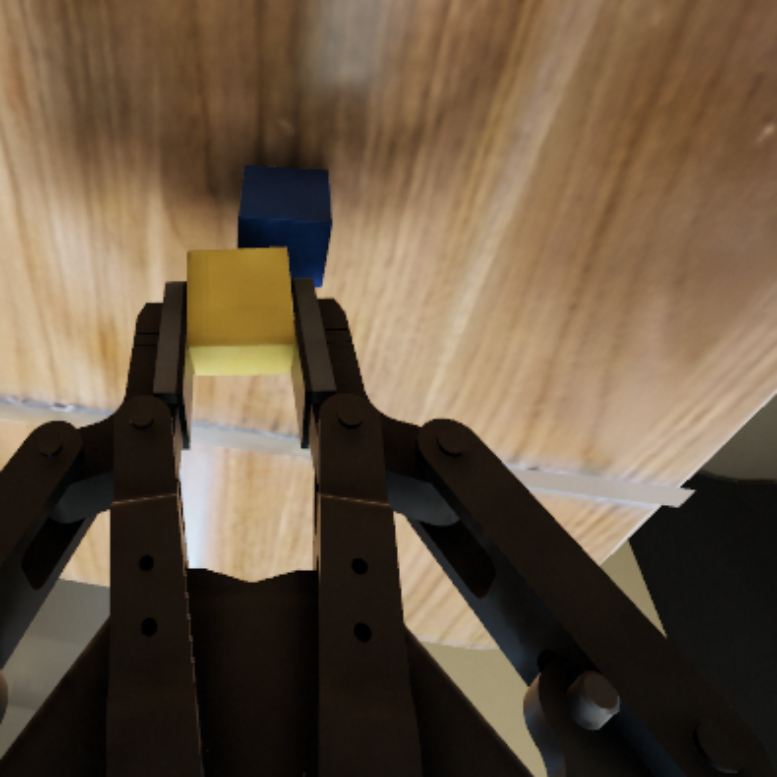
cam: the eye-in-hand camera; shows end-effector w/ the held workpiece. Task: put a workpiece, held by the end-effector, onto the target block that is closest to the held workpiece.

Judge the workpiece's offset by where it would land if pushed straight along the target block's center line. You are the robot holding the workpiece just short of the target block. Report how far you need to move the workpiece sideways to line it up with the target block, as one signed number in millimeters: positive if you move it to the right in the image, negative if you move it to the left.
+12 mm
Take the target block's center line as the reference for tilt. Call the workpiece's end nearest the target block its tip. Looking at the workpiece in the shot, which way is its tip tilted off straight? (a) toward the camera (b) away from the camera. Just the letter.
a
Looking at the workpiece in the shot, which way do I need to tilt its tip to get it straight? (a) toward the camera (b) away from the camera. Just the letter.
b
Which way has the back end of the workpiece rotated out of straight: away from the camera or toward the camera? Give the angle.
Away from the camera, 20°
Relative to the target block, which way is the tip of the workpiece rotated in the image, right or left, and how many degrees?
Left, 7 degrees
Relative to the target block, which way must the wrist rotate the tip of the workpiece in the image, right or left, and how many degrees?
Right, 7 degrees
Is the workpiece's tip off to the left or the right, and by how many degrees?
The left, 7°
